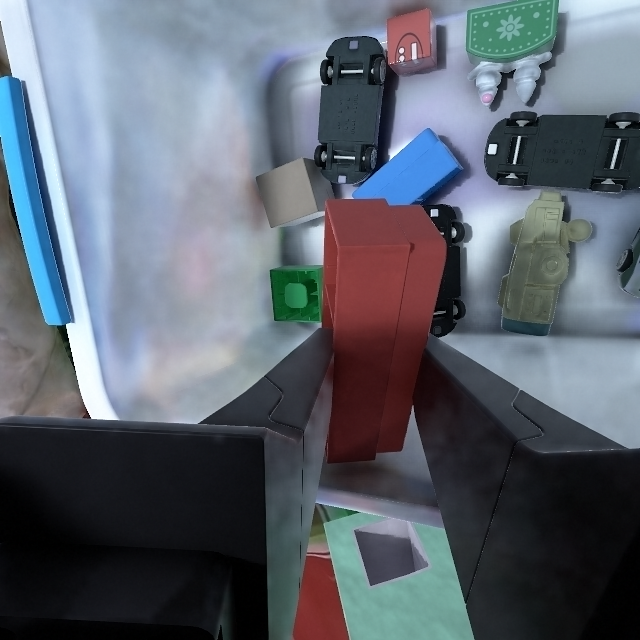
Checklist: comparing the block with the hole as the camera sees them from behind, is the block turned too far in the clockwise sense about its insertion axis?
Yes
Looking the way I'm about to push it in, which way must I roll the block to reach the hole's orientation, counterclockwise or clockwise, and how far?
Counterclockwise, 6°.
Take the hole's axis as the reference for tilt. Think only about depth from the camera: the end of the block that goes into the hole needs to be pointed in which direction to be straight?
Toward the camera
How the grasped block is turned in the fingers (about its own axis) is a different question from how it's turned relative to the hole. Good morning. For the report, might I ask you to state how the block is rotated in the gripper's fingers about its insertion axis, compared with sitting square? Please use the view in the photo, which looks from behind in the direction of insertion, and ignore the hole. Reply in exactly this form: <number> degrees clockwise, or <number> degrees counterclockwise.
8 degrees counterclockwise
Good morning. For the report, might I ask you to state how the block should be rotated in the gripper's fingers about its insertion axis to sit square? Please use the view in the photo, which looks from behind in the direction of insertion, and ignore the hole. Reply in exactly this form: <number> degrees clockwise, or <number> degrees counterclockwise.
8 degrees clockwise
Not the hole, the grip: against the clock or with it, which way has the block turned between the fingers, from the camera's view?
against
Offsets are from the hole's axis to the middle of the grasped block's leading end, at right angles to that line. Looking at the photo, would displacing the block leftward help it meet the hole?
No
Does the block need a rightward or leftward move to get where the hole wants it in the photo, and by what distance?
Rightward, 3.1 mm
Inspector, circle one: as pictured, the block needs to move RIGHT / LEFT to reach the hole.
Right
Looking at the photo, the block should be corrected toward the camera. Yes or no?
No
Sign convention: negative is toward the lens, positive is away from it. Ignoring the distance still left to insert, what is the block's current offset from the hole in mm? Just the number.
-6.8
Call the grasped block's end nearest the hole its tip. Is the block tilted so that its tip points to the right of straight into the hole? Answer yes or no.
no
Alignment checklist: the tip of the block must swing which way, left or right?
right
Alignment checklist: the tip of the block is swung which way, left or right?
left
